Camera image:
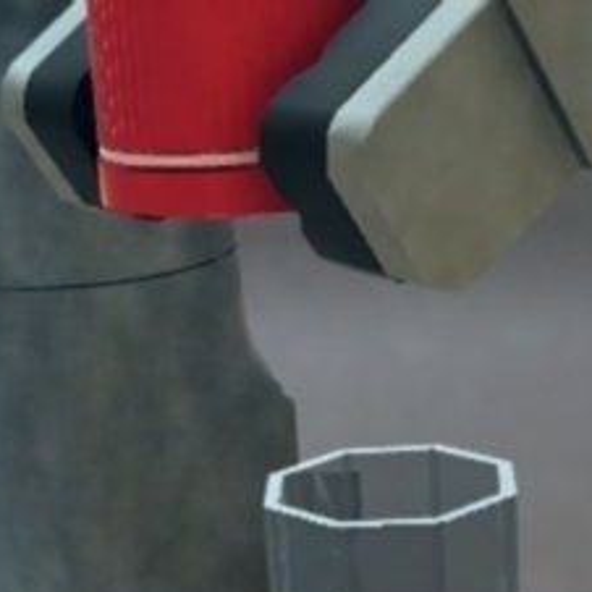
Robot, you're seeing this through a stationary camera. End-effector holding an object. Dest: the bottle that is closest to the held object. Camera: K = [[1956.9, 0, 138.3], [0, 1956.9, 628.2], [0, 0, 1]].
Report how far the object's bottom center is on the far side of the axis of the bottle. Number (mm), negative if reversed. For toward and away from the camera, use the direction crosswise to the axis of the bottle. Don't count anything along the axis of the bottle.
-1.5
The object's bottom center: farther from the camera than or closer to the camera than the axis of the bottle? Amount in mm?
closer, 1.5 mm
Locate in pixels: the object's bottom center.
(270, 188)
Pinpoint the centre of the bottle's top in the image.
(388, 483)
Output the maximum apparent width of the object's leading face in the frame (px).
339 px
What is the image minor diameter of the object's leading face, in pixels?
56 px
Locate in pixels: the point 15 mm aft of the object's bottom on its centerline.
(257, 21)
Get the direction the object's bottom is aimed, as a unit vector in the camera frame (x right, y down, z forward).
[0.10, 0.92, 0.37]
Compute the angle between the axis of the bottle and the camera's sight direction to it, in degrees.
72°
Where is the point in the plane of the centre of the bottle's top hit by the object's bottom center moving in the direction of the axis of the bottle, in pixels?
(291, 494)
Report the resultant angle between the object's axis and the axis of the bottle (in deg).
1°
